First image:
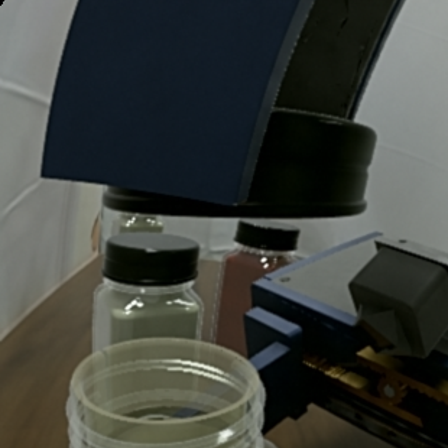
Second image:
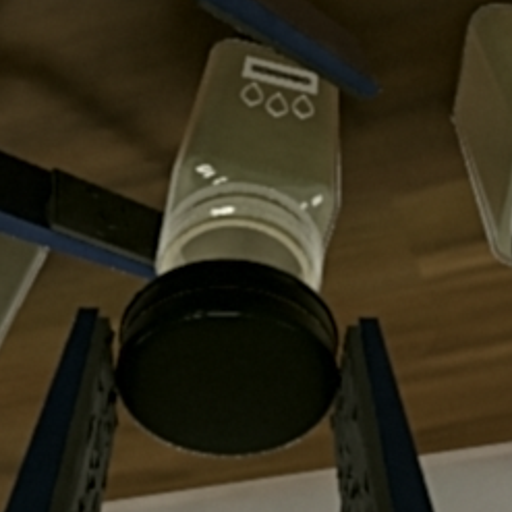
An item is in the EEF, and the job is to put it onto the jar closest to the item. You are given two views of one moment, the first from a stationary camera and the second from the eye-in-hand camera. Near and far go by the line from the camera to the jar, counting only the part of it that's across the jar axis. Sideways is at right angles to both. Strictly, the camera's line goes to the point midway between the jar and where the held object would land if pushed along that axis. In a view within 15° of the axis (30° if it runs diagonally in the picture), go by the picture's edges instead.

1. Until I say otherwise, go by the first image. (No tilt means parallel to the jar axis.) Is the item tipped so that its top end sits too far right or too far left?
left
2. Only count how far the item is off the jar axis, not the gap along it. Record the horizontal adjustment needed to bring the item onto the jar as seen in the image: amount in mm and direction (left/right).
7.9 mm left
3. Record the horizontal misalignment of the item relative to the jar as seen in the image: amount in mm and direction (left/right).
7.9 mm right
